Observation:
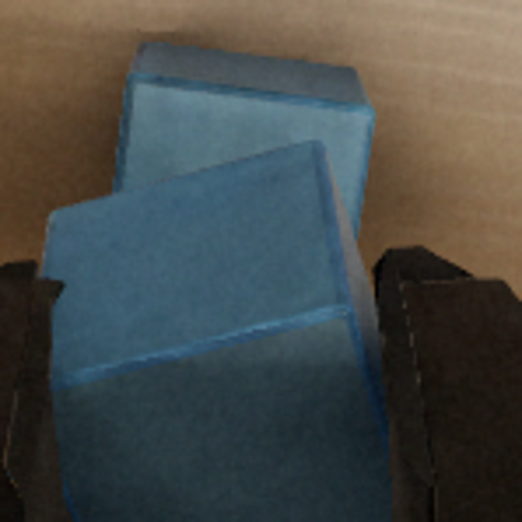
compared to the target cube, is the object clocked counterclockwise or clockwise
counterclockwise
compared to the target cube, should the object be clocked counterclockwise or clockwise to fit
clockwise
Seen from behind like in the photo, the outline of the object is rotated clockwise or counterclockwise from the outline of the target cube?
counterclockwise
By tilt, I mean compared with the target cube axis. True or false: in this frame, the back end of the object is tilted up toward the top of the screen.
False
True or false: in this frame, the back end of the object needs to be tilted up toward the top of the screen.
True
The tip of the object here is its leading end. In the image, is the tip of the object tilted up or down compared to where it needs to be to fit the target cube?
up
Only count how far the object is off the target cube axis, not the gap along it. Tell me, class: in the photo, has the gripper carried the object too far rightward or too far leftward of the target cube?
It has carried it too far leftward.
